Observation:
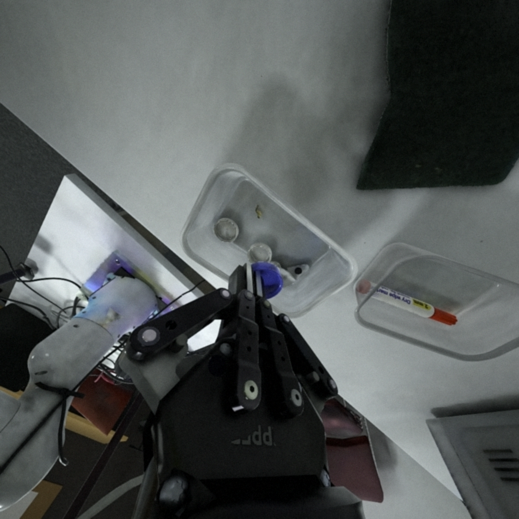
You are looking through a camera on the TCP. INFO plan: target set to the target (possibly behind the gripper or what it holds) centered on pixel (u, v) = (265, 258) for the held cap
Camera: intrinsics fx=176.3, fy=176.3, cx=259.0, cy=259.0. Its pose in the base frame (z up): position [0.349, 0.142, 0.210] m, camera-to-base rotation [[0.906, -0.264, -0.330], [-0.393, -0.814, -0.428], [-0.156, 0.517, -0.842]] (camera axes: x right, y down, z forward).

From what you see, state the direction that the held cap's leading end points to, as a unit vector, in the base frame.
[-0.18, 0.16, -0.97]
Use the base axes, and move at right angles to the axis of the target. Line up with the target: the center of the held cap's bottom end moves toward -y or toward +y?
+y
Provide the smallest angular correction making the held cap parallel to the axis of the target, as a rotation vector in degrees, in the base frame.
[-9, -10, 0]
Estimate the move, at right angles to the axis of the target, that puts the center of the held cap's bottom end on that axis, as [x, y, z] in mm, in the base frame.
[6.1, 9.8, 0.0]
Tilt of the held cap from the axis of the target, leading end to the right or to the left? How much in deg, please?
left, 13.8°
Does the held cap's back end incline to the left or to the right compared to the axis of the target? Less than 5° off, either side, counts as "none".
right
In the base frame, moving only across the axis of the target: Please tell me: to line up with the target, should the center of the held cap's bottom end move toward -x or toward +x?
+x
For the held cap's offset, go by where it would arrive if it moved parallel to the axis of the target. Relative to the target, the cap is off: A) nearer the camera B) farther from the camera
B
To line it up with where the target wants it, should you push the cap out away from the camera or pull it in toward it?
Pull in
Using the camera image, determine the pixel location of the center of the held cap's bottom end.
(260, 277)
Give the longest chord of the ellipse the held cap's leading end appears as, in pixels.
40 px
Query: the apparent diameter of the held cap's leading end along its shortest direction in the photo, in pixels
30 px
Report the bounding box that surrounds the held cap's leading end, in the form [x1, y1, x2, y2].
[240, 261, 280, 291]
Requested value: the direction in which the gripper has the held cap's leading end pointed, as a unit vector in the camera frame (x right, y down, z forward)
[-0.07, -0.58, 0.81]
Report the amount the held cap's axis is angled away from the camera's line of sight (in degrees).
42.1°
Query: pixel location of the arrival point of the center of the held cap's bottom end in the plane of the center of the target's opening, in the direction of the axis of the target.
(263, 267)
